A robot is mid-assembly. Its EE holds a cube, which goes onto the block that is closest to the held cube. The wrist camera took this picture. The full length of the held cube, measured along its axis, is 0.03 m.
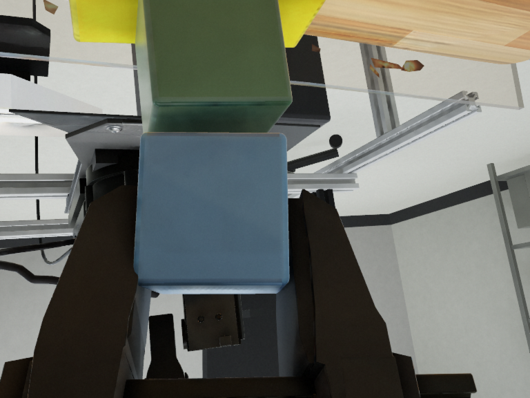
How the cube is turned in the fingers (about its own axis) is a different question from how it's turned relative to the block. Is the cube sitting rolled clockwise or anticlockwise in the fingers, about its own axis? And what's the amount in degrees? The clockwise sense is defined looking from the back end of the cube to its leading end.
6° anticlockwise
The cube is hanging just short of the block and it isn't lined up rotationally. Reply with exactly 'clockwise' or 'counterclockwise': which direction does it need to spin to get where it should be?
clockwise
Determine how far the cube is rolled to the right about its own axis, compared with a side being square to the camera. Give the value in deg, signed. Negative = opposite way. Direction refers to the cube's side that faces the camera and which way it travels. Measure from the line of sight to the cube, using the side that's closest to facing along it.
-4
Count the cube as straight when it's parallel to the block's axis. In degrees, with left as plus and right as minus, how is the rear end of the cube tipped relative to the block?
+7°
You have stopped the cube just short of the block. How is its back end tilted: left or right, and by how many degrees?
Left, 7°
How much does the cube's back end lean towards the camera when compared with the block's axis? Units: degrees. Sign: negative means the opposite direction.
1
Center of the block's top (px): [213, 129]
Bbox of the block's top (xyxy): [143, 102, 296, 152]
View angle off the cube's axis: 71°
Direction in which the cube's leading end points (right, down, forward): [0.00, -0.97, 0.24]
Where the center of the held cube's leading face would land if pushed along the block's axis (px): [214, 129]
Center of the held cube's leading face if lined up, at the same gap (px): [216, 154]
